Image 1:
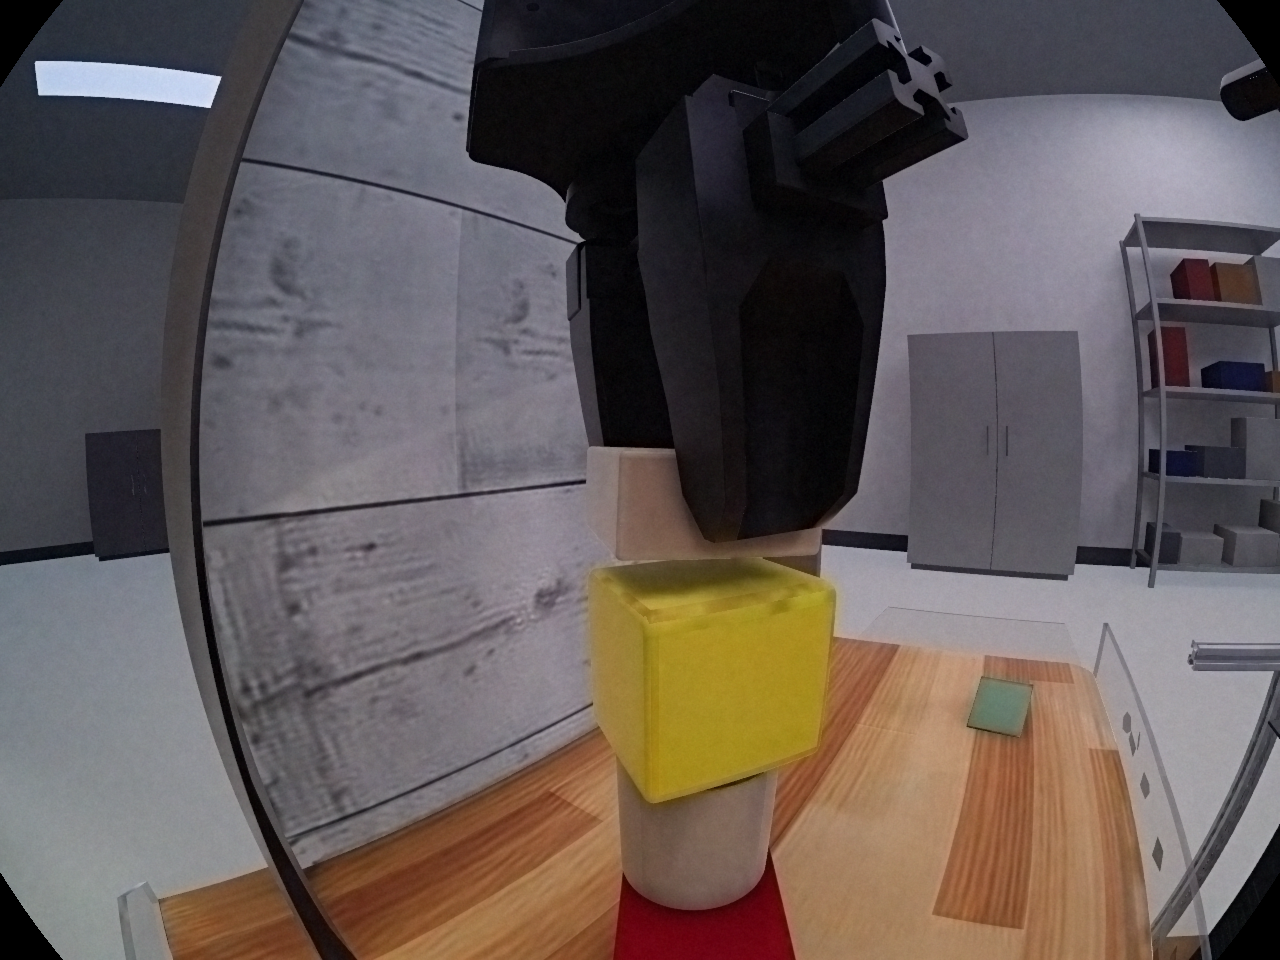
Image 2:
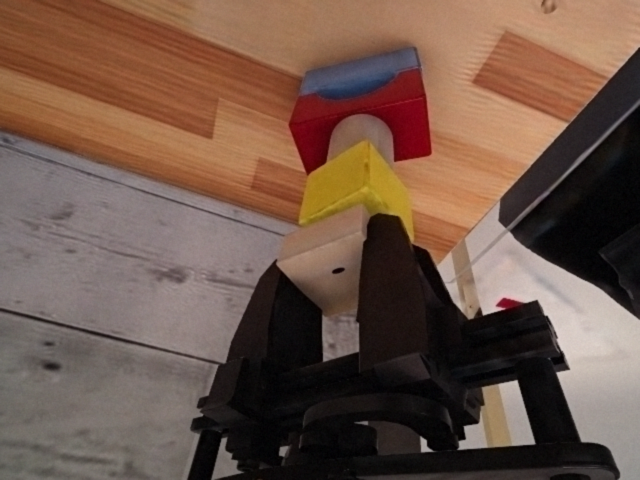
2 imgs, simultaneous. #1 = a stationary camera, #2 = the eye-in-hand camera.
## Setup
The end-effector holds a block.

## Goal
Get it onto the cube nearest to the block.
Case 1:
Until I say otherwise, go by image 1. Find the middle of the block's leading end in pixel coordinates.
[690, 540]
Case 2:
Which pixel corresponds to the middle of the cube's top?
[705, 573]
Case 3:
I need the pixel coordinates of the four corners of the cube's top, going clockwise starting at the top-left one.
[588, 563], [742, 547], [840, 582], [646, 615]
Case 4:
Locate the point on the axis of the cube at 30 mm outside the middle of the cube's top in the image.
[703, 372]
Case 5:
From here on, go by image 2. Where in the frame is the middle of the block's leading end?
[344, 249]
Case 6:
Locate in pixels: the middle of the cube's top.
[355, 234]
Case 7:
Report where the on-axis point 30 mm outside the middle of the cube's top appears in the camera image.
[352, 308]
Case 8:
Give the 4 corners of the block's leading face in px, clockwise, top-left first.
[284, 233], [362, 201], [403, 264], [329, 287]
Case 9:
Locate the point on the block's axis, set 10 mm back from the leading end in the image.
[341, 271]
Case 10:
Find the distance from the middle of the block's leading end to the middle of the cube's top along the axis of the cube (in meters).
0.0044 m
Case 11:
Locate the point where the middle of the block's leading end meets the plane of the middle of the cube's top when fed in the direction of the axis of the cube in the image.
[345, 240]
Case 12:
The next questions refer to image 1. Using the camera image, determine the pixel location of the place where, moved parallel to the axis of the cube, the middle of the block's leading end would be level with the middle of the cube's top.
[690, 567]
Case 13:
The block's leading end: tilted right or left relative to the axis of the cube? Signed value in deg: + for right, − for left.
-3
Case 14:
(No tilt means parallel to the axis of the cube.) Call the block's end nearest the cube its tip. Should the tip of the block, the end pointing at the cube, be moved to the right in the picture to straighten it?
Yes
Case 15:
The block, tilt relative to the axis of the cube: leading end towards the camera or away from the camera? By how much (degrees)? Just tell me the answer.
towards, 1°
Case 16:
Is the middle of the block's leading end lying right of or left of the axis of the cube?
left
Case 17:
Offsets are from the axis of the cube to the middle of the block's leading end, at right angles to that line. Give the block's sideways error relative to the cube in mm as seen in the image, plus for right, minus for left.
-2.4 mm
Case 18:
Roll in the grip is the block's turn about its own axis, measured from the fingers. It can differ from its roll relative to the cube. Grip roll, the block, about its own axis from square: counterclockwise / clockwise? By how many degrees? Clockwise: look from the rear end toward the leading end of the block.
clockwise, 6°
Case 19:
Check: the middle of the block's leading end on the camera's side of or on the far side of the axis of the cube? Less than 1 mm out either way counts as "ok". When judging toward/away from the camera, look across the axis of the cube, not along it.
far side
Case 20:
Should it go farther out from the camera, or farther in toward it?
Farther in toward the camera, 4.1 mm.
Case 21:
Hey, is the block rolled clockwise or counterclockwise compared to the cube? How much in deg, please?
clockwise, 6°
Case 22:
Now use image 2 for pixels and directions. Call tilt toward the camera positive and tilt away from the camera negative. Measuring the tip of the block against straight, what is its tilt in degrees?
-3°
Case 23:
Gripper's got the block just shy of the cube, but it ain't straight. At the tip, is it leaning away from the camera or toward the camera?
Away
